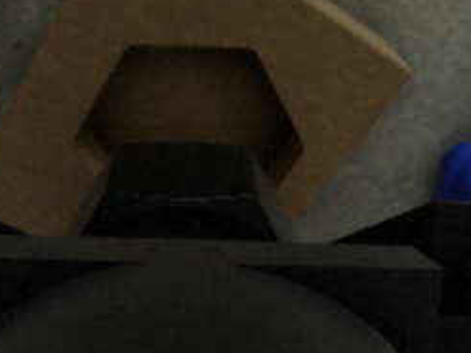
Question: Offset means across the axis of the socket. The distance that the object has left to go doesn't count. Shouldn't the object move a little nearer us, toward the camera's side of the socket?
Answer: Yes
